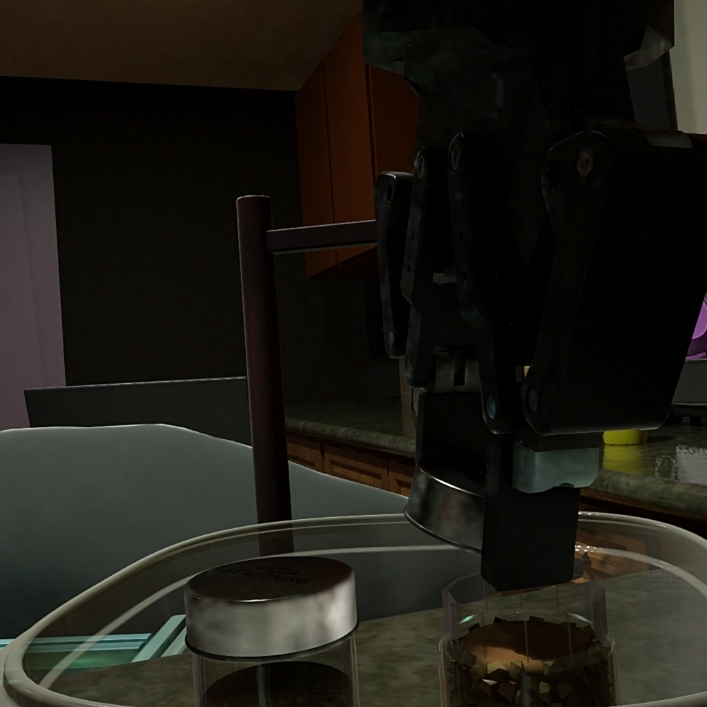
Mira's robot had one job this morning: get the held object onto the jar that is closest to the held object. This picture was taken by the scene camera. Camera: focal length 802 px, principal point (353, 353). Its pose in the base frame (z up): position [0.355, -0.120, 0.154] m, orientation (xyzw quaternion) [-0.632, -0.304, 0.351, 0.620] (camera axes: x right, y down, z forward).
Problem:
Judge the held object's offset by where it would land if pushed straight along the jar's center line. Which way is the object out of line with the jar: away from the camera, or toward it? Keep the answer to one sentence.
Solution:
It is out of line away from the camera.

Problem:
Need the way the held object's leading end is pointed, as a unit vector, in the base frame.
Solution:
[-0.25, -0.16, -0.95]

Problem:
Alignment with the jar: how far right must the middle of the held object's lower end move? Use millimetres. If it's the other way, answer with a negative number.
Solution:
8.2

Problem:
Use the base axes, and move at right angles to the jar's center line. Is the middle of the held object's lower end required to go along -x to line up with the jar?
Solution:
no

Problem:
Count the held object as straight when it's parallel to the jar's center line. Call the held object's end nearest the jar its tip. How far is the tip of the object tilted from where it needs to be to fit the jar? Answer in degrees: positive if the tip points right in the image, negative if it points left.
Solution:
-17°

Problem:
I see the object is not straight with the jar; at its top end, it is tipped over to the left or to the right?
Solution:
It is tipped to the right.

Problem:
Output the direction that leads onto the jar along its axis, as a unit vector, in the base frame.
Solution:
[0.00, 0.00, -1.00]

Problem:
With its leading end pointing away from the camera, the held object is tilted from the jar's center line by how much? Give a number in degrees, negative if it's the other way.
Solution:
4

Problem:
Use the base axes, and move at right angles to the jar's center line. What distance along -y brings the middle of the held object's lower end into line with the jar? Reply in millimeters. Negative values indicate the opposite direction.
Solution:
10.1
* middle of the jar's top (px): (521, 588)
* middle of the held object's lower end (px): (484, 532)
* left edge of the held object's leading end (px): (403, 511)
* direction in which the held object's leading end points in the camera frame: [-0.21, 0.97, 0.10]
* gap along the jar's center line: 8.7 mm
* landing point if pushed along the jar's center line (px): (486, 564)
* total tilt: 17°
